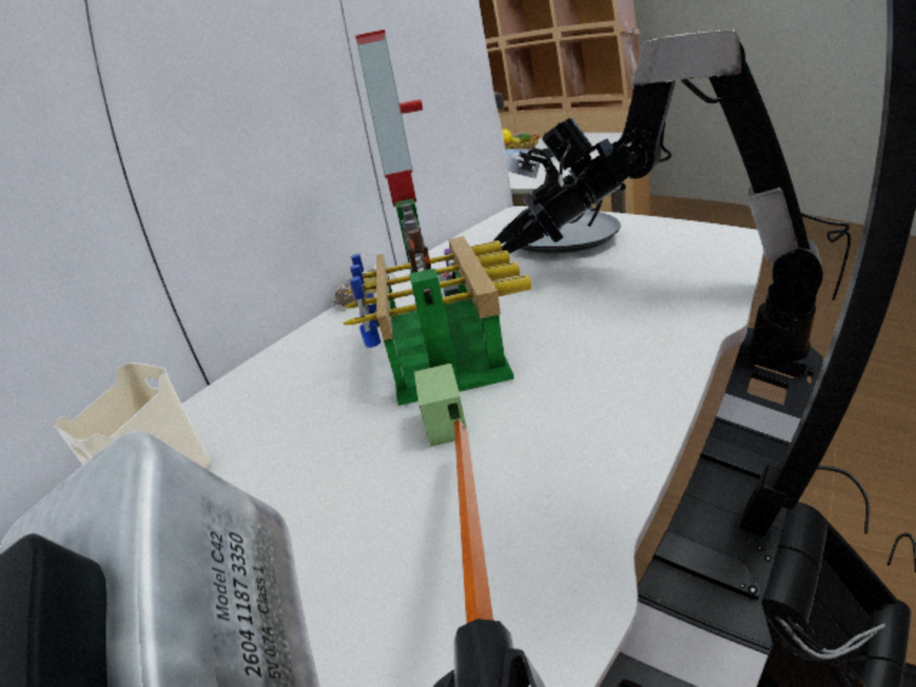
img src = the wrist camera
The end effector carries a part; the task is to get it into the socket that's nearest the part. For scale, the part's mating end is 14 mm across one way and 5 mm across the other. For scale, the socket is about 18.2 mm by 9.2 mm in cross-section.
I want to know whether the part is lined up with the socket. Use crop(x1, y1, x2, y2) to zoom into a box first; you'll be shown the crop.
crop(370, 360, 520, 510)
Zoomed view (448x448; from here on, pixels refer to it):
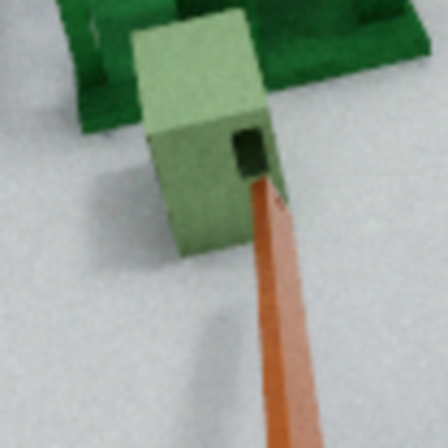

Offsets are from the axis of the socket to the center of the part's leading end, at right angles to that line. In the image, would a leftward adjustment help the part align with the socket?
Yes

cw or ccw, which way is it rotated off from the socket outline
ccw

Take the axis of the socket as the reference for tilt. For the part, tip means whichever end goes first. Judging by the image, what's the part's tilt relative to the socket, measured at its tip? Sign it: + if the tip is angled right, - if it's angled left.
3°

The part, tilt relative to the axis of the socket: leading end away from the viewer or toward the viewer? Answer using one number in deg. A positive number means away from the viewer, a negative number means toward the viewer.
+21

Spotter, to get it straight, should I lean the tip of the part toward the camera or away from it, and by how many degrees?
Toward the camera, 21°

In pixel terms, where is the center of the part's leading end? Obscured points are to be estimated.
(269, 184)

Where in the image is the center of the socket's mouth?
(250, 153)

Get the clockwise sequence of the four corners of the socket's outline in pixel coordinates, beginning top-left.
(229, 132), (260, 125), (270, 172), (240, 179)

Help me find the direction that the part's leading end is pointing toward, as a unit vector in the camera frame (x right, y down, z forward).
[-0.03, -0.16, 0.99]

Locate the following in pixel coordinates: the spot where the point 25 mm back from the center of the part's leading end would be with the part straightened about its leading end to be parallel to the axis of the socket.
(284, 241)

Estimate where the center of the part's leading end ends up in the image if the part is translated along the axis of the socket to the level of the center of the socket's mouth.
(260, 146)

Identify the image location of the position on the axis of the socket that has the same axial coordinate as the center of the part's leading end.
(259, 191)
